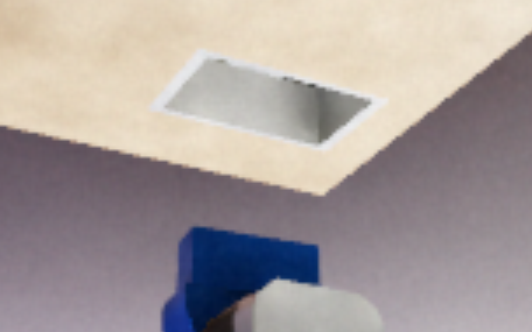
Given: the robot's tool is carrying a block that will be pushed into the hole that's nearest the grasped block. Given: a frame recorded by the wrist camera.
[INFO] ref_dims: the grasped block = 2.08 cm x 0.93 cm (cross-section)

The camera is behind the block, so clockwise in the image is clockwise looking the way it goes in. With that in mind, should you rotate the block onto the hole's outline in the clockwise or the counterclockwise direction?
Rotate it in the clockwise direction.

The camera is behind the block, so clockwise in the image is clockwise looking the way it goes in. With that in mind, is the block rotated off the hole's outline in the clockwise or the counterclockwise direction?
It's rotated off in the counterclockwise direction.

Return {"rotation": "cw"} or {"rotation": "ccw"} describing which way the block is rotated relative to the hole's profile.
{"rotation": "ccw"}

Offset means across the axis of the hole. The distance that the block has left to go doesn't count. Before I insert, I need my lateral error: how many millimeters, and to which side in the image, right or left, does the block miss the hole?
3.0 mm, left
